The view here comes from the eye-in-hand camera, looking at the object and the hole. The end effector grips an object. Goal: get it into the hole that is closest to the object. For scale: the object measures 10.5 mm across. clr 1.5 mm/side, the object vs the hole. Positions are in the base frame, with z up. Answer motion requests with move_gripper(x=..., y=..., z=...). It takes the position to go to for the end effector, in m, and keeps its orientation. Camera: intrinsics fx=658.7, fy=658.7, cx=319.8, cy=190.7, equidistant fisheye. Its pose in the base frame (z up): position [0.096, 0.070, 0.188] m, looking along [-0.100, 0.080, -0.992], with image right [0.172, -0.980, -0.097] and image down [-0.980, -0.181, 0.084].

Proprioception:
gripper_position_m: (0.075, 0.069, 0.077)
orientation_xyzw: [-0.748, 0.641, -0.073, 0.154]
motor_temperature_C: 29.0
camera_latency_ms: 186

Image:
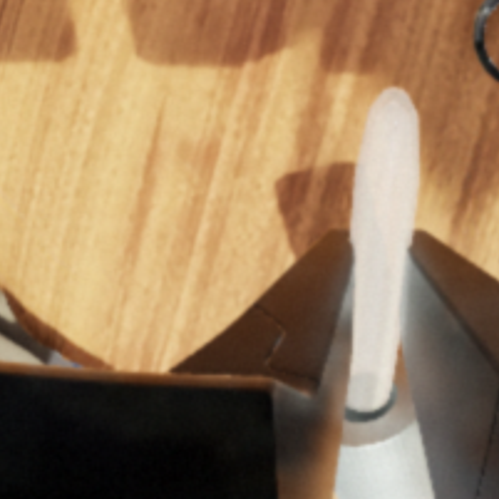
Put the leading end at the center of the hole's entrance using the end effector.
move_gripper(x=0.073, y=0.069, z=0.076)

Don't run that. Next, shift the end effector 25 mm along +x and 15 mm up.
move_gripper(x=0.100, y=0.069, z=0.092)
